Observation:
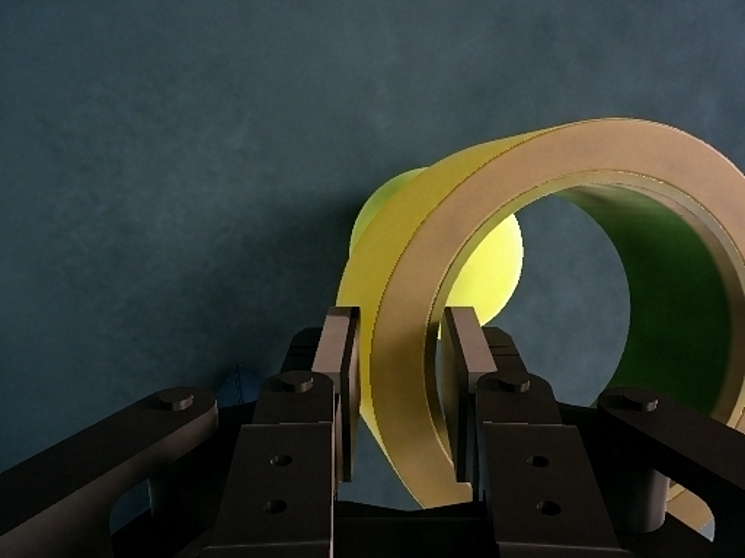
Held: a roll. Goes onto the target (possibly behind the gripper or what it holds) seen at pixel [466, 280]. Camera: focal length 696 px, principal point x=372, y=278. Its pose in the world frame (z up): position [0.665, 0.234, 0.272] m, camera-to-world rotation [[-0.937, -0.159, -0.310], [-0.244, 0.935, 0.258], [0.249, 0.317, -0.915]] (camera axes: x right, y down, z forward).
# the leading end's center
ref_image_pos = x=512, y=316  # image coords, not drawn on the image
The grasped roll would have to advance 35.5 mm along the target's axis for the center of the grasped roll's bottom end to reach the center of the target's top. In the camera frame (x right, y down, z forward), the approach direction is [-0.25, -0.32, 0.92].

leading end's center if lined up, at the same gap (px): x=512, y=319
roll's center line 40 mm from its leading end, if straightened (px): x=585, y=378
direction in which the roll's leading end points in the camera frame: [-0.20, -0.11, 0.97]
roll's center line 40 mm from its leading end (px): x=579, y=344
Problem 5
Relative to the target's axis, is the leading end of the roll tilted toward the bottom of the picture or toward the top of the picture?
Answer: down
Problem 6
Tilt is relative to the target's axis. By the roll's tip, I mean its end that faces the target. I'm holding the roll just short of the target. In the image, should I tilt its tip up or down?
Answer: Up
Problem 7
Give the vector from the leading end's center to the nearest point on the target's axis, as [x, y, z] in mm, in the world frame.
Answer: [-0.2, 0.7, 0.0]
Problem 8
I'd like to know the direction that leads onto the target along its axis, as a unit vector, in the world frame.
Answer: [0.00, 0.00, -1.00]
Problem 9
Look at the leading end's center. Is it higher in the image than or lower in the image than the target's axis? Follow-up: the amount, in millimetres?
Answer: higher, 1 mm
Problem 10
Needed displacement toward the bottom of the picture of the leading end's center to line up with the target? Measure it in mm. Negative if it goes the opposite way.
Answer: +1
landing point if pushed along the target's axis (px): x=466, y=278
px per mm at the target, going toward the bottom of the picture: 2.8
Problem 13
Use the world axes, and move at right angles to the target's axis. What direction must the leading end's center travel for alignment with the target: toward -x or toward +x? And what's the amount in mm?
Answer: 0 mm
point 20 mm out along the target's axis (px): x=490, y=300
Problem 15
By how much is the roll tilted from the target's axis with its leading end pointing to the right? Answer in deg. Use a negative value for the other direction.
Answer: +2.6
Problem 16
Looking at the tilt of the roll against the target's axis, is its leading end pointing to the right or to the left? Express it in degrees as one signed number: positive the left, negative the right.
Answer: -2.6
